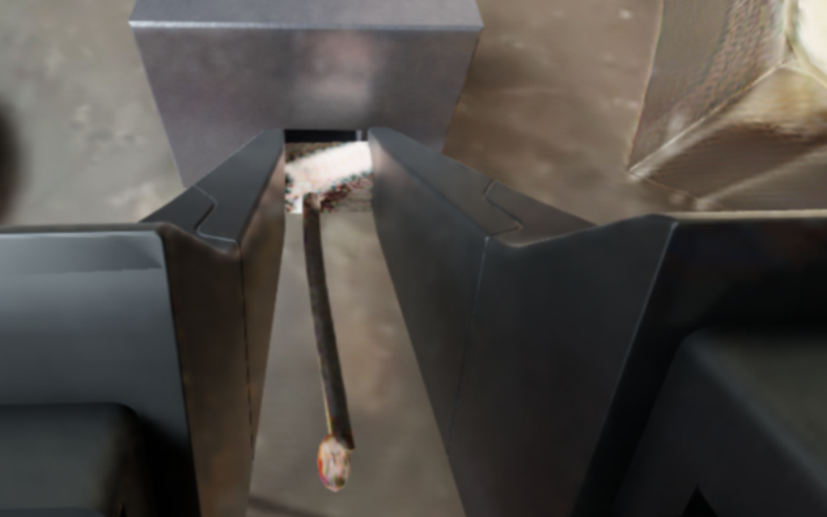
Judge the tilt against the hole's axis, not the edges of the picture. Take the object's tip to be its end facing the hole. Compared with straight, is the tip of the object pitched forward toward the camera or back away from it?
The tip is pitched back away from the camera.
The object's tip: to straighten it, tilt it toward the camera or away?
Toward, by 4.5°.
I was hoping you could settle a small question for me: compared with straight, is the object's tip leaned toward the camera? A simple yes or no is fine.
No
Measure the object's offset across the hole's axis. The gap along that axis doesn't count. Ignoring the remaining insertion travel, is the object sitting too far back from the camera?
No.
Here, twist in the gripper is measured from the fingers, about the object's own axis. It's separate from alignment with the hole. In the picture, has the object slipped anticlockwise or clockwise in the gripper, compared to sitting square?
anticlockwise
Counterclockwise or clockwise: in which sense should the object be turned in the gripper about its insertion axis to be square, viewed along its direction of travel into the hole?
Clockwise
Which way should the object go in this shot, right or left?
It should go left.
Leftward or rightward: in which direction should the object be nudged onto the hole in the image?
Leftward
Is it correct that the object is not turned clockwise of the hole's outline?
Yes
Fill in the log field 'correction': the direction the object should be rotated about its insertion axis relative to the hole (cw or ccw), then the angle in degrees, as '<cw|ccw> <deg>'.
cw 2.6
